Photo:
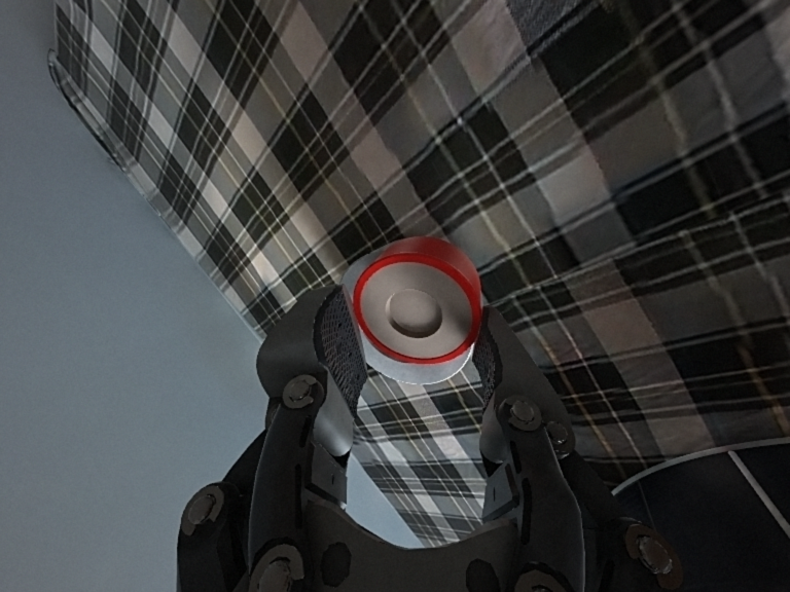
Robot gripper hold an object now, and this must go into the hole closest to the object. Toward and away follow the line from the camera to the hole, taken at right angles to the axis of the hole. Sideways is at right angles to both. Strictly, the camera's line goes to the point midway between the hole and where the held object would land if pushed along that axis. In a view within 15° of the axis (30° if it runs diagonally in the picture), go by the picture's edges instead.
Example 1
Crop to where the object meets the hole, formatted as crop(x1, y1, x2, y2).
crop(360, 100, 670, 410)
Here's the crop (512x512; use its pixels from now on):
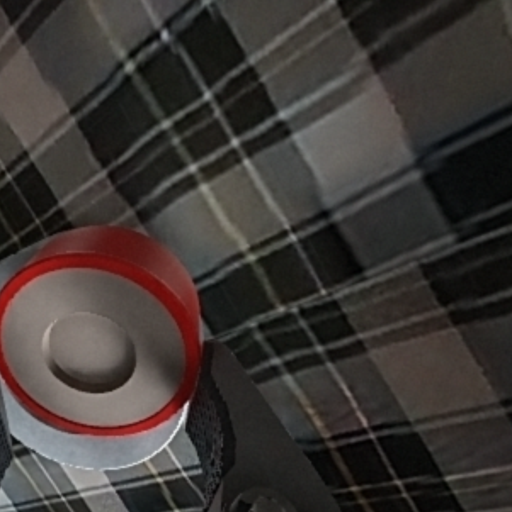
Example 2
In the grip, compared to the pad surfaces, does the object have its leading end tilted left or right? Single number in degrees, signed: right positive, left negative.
11
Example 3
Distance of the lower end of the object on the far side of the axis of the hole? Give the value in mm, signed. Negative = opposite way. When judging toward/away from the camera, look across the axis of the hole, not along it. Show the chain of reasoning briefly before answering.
Leading end at [106, 310], hole at [61, 370]
Gap along the axis ≈ 4.4 mm
Pushed straight in, it lands at [110, 305]
Its miss has a component of 81.2 px closer to the camera
Scale that way ≈ 2.57 px/mm
Offset = 81.2 / 2.57 = 31.6 mm
=> -31.6
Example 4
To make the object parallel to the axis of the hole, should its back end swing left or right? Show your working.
Leading end at [106, 310]
20 mm back along its center line: [91, 346]
If it were straight, that would be at [80, 339]
The difference has a component of 13.2 px right
At about 3.96 px/mm, that's 13.2 / 3.96 = 3.3 mm
Its back end leans asin(3.3 / 20) = 9° that way, so its leading end points left
=> Left
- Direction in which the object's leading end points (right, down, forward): [0.28, -0.48, 0.83]
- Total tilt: 10 deg
